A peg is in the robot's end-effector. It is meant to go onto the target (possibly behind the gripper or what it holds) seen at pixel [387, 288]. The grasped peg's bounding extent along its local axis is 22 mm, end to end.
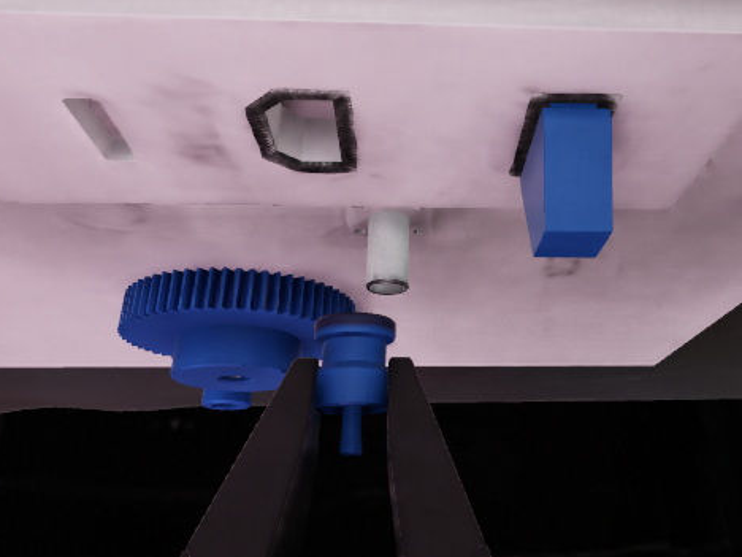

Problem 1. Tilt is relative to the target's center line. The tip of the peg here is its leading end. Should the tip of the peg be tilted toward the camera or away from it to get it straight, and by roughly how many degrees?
Away from the camera, 2°
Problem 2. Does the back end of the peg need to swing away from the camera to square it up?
No
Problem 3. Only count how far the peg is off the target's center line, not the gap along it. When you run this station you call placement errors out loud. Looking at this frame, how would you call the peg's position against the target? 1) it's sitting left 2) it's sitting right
1
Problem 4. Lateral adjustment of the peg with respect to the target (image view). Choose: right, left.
Right
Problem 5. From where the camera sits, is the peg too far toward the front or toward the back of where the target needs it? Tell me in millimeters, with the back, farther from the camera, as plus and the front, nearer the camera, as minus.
-9 mm
